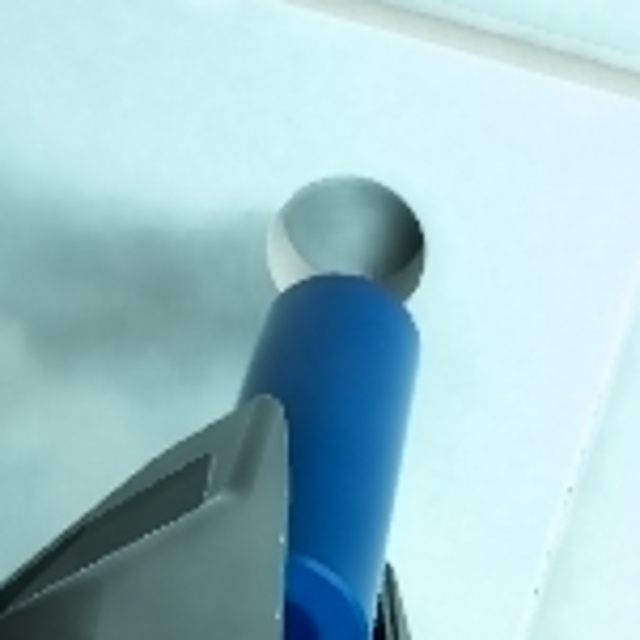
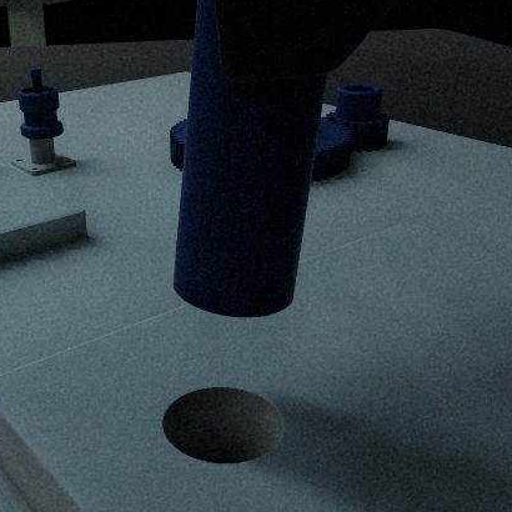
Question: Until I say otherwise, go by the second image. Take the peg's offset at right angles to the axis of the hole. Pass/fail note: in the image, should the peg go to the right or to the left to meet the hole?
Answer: To the left
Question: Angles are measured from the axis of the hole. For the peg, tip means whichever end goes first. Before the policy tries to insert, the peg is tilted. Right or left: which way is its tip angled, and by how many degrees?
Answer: Left, 5 degrees
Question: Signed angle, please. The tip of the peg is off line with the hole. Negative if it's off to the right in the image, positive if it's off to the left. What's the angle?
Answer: 5°
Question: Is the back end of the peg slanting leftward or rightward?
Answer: It slants rightward.
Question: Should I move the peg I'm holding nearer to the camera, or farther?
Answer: I should move it nearer.
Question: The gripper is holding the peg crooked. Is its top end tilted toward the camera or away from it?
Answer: away
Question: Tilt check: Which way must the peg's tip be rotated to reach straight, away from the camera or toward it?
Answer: The tip must be rotated 4° away from the camera.
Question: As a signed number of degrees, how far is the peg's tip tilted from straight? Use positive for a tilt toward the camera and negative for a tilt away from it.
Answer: +4°
